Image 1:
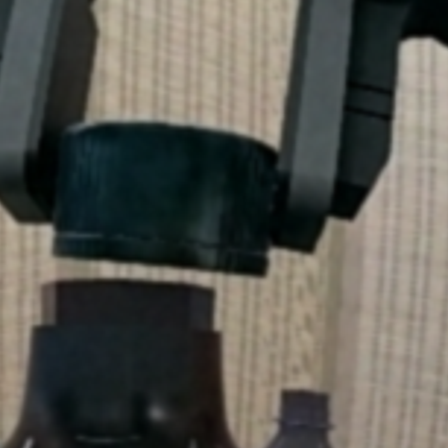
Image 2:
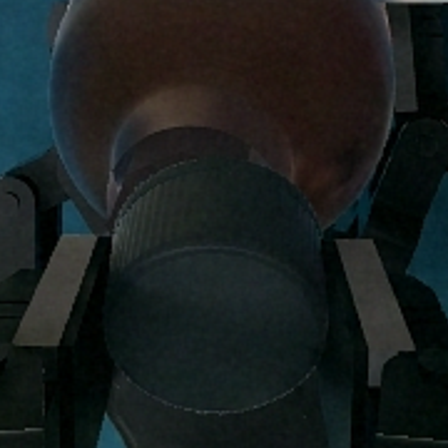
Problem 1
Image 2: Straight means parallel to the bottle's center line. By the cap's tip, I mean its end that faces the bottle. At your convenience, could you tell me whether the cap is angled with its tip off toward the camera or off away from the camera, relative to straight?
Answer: Toward
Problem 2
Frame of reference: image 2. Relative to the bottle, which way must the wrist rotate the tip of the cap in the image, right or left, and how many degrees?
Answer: Right, 5 degrees
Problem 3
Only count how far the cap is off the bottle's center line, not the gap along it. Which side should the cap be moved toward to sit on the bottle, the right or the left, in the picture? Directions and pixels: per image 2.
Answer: left
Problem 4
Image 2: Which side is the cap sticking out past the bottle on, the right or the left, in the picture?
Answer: right
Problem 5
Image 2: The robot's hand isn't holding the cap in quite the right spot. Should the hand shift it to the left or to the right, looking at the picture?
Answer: It should shift it to the left.
